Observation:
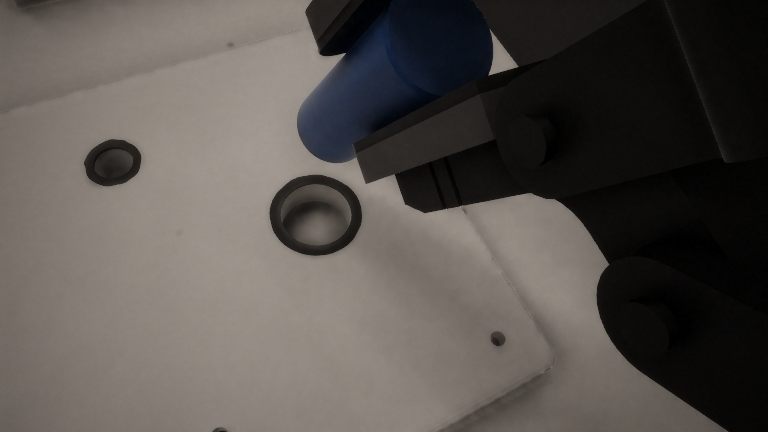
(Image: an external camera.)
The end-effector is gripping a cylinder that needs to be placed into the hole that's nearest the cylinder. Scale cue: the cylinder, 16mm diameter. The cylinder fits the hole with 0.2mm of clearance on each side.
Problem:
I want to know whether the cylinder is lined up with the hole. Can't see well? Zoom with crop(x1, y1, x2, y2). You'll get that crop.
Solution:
crop(220, 0, 570, 350)
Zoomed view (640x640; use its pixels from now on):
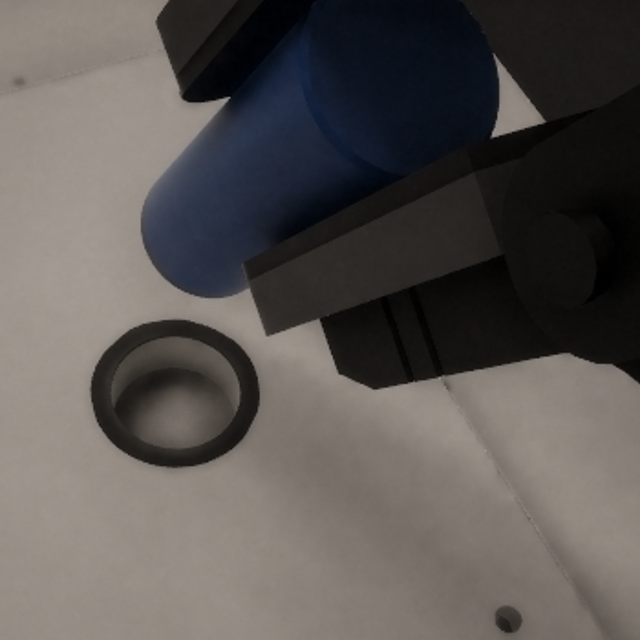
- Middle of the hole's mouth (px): (176, 390)
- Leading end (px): (208, 230)
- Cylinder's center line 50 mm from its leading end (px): (404, 74)
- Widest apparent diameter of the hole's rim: 131 px
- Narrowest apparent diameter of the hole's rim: 113 px
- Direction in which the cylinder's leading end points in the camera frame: [-0.36, 0.08, 0.93]
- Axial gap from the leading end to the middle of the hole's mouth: 23.3 mm

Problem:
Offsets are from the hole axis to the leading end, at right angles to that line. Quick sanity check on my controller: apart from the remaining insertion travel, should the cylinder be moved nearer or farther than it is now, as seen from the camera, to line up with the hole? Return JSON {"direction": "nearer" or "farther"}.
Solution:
{"direction": "nearer"}

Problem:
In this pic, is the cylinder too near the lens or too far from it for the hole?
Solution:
Too far

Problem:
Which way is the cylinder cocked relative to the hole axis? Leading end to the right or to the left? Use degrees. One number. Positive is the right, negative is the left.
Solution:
-15

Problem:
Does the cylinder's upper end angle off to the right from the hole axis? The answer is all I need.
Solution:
Yes

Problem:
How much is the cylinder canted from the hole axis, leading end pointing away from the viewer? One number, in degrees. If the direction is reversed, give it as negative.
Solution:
22

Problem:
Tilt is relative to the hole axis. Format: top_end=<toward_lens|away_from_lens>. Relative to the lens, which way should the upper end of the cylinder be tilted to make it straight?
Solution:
top_end=away_from_lens
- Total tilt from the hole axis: 26°
